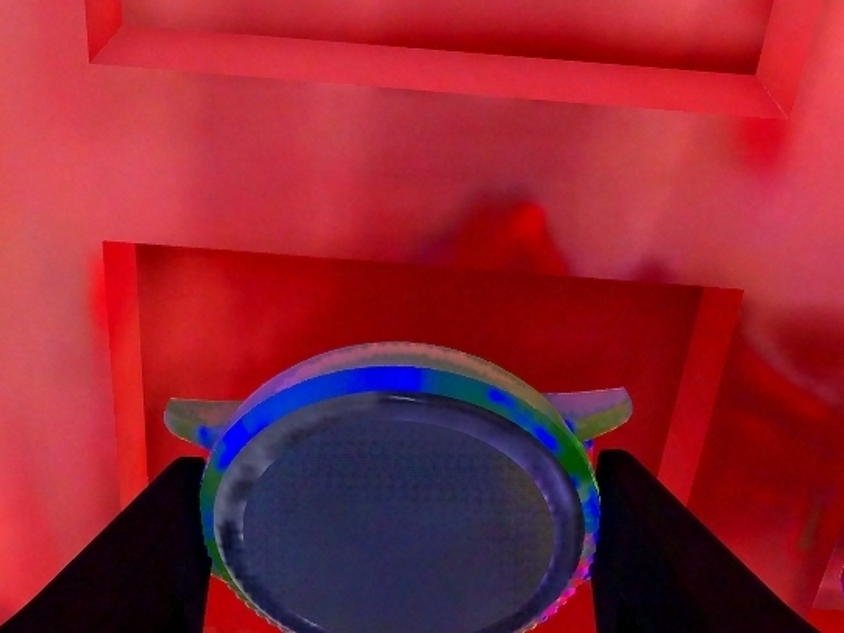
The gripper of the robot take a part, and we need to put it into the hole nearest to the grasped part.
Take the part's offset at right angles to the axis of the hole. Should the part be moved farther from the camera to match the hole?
Yes

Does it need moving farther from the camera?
Yes.

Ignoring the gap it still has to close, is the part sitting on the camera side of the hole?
Yes
